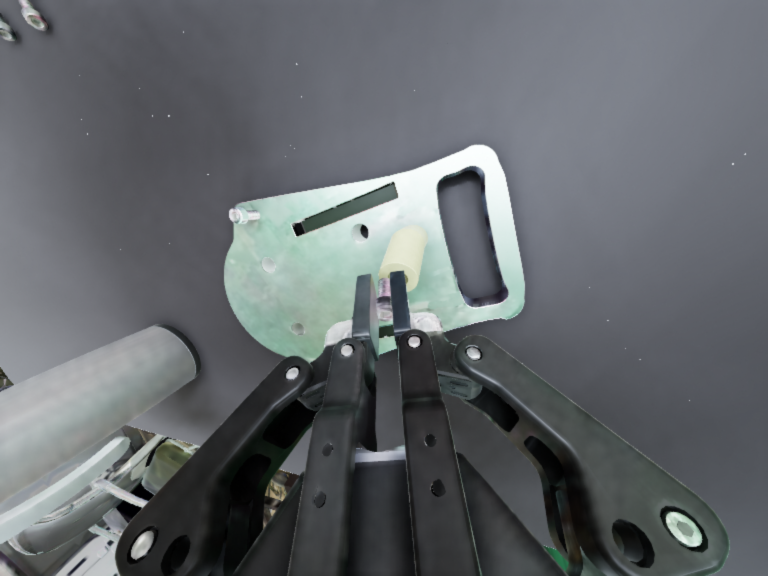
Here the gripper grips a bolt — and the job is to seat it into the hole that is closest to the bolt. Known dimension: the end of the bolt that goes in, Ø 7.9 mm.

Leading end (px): [385, 282]
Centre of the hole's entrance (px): [397, 278]
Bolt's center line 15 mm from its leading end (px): [385, 302]
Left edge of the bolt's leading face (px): [378, 281]
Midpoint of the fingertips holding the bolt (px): [382, 285]
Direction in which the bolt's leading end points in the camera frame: [-0.02, -0.70, 0.71]
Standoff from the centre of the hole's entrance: 2.1 mm
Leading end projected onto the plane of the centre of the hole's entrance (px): [385, 280]
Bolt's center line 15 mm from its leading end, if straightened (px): [378, 302]
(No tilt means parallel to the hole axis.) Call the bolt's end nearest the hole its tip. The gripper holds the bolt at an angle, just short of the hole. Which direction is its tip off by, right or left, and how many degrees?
Left, 14 degrees
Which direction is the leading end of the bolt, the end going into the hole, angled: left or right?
left
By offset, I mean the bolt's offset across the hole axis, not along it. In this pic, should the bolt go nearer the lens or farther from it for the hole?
Nearer
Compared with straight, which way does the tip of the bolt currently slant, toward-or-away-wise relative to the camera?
Away from the camera
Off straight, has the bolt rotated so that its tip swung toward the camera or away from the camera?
Away from the camera
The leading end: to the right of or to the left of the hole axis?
Left
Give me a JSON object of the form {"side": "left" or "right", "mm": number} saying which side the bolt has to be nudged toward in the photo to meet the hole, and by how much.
{"side": "right", "mm": 6.4}
